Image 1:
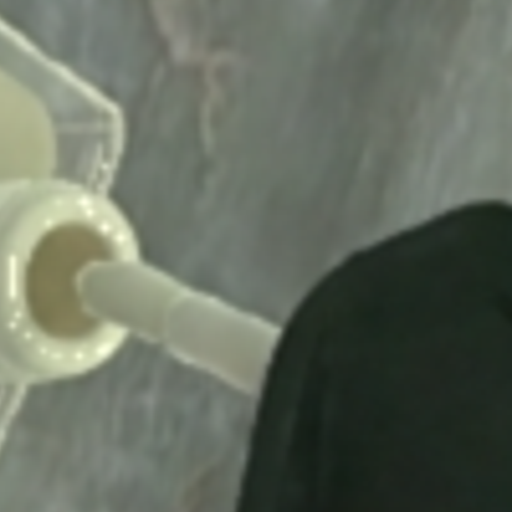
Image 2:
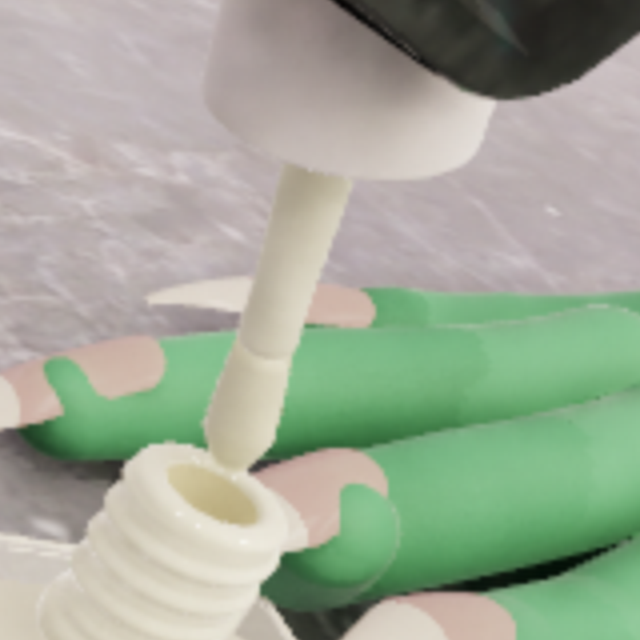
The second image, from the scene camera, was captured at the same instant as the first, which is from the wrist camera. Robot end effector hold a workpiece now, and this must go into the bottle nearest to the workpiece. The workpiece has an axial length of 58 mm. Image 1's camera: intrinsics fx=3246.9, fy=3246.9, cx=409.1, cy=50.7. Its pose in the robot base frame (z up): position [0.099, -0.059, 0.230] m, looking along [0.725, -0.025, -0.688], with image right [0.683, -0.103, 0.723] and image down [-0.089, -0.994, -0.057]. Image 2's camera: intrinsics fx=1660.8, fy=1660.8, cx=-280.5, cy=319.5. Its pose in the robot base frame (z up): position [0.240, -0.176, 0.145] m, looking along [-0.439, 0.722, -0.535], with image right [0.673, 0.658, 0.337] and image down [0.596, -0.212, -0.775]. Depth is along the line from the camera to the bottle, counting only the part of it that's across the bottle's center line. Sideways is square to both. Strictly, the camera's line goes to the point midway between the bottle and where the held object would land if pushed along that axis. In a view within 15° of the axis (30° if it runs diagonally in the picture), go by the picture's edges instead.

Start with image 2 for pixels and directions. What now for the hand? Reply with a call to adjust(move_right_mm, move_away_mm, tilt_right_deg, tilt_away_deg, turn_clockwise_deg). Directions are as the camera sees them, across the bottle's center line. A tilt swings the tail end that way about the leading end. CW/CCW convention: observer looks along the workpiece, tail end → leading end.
adjust(0.3, -0.4, 13, 12, 0)
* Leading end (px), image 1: (93, 277)
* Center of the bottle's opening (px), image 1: (72, 281)
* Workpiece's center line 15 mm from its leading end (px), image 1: (238, 348)
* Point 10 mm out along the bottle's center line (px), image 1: (190, 280)
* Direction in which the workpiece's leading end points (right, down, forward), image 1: [-0.59, -0.20, 0.78]
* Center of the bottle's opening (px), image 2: (214, 492)
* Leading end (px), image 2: (228, 462)
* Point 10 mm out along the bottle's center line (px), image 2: (291, 380)
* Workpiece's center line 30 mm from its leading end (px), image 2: (351, 63)
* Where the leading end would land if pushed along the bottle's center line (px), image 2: (211, 486)
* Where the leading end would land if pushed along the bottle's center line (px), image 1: (67, 277)
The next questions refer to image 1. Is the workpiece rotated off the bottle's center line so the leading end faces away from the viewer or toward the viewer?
Away
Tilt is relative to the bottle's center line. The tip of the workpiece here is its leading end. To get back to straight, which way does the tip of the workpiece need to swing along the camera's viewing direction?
Toward the camera
